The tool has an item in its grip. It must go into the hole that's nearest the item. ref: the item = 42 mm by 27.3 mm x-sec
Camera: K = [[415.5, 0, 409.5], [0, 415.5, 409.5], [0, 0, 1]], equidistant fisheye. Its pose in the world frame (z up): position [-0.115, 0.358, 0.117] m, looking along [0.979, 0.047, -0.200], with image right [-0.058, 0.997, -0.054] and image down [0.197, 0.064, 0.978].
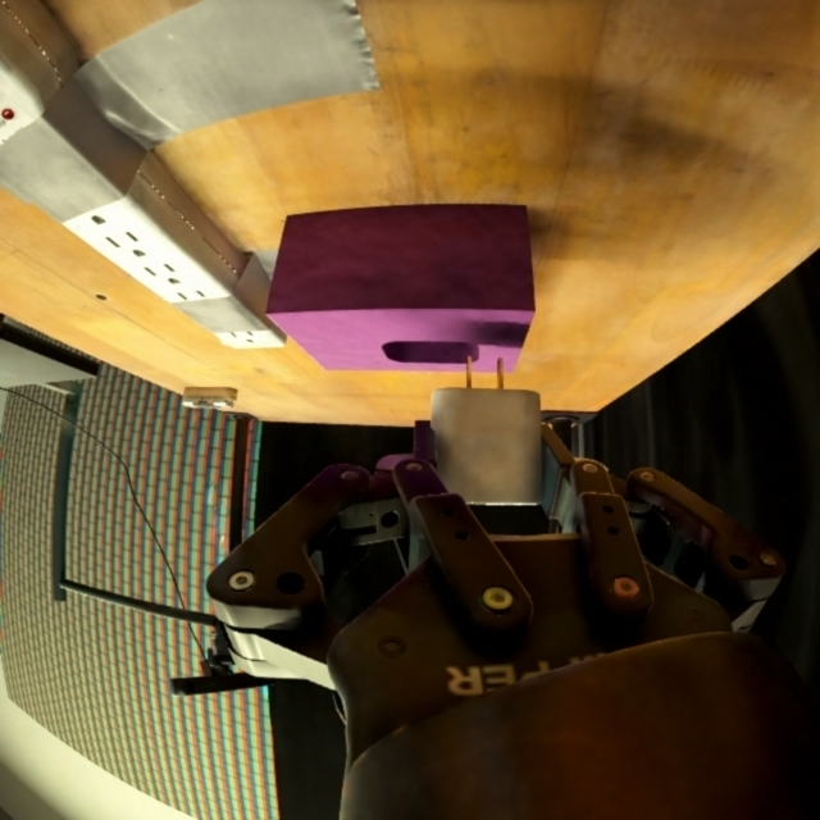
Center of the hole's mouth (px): (431, 353)
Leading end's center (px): (484, 357)
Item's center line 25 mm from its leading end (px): (484, 419)
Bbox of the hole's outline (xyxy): [381, 341, 479, 363]
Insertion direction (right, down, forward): [0.05, -0.98, 0.20]
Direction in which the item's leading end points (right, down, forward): [0.04, -0.98, 0.20]
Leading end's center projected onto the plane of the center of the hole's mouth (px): (484, 331)
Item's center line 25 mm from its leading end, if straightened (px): (483, 419)
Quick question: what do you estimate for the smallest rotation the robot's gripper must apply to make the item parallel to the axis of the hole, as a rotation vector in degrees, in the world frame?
[1, 0, 0]
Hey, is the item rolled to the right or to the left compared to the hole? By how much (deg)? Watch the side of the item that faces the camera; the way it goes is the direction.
5 degrees right
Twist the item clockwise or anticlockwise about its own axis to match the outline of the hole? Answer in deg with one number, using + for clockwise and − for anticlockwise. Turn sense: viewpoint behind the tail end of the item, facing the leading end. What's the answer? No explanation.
-5
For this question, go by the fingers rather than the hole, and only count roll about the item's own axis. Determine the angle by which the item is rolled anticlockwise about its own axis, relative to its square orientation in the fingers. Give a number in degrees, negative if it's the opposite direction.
3
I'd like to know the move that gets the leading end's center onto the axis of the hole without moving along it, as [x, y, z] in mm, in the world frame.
[31.2, -18.6, 0.0]
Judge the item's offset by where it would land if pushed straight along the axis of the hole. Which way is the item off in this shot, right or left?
It's off to the right.
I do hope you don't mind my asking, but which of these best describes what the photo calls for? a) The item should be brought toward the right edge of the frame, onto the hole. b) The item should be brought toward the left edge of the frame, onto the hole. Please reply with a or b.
b
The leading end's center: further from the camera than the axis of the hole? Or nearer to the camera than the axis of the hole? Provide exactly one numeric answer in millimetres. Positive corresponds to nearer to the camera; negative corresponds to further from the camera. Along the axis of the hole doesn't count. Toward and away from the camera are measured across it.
28
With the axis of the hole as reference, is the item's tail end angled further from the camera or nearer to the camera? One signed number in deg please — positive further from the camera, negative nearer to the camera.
0
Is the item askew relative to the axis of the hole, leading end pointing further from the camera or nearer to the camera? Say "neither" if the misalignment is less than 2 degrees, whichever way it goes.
neither
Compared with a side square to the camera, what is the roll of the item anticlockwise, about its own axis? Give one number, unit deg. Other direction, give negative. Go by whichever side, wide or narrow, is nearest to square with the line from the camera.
-7
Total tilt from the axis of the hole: 1 degree
